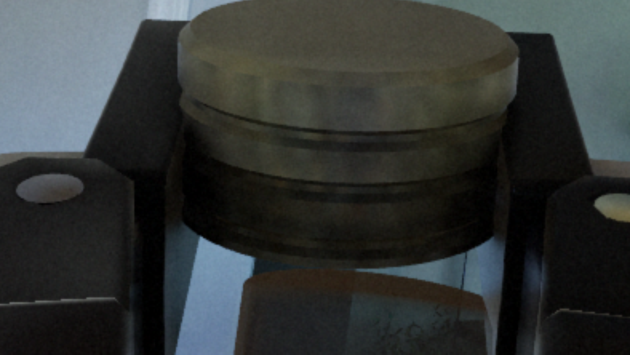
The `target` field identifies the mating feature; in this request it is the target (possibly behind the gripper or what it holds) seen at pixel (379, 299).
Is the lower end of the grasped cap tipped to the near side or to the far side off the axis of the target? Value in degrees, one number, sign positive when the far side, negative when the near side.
13

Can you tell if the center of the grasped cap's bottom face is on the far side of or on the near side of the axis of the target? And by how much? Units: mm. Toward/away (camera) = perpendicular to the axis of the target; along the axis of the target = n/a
Far side, 3.4 mm

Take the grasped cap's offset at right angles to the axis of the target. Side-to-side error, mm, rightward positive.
-4.5 mm

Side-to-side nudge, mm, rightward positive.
4.5 mm

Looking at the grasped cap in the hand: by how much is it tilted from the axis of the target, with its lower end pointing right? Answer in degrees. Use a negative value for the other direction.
4

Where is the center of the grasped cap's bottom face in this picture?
(342, 203)

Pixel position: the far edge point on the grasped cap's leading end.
(350, 149)

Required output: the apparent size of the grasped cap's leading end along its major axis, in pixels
330 px

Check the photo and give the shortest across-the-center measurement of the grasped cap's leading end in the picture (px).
122 px

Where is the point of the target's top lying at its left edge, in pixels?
(242, 282)

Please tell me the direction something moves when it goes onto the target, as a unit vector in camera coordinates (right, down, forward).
[-0.13, 0.99, -0.01]

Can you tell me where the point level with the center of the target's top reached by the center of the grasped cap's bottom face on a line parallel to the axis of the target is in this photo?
(331, 285)
